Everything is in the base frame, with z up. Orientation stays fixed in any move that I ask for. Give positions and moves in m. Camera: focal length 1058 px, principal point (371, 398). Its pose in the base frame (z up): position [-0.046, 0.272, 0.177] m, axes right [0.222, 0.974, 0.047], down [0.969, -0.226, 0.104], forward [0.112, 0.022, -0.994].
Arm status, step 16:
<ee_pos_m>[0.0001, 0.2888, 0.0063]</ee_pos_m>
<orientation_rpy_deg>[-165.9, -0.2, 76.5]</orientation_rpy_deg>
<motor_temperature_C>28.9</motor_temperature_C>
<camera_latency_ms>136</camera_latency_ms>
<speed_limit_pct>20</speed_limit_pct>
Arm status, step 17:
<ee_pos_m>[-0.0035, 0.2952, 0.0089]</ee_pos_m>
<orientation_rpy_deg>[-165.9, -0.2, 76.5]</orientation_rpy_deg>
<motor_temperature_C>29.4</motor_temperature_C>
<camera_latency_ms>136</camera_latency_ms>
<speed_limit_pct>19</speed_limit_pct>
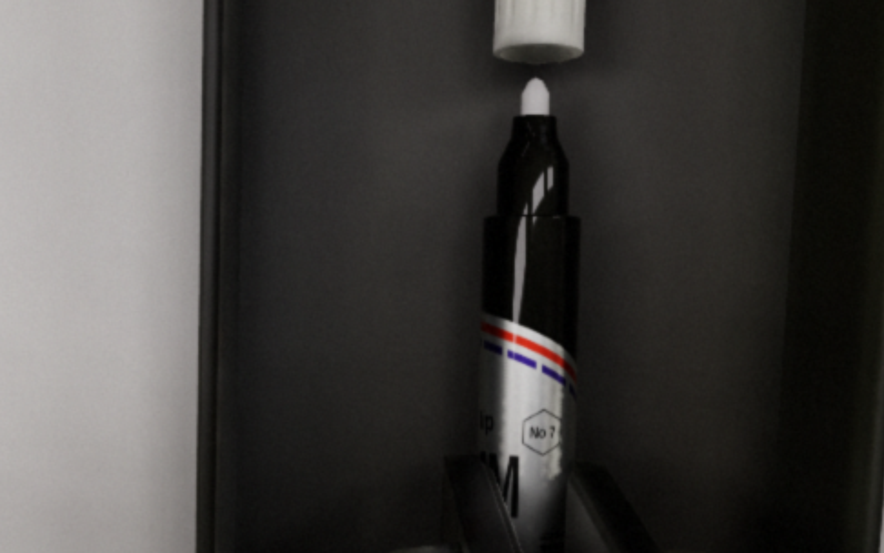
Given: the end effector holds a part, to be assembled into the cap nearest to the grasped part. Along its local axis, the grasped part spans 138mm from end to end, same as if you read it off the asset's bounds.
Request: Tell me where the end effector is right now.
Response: [-0.0035, 0.2952, 0.0089]
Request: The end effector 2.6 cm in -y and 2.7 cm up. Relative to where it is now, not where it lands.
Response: [0.0000, -0.0260, 0.0270]
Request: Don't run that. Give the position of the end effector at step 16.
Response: [0.0001, 0.2888, 0.0063]
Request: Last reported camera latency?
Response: 136 ms
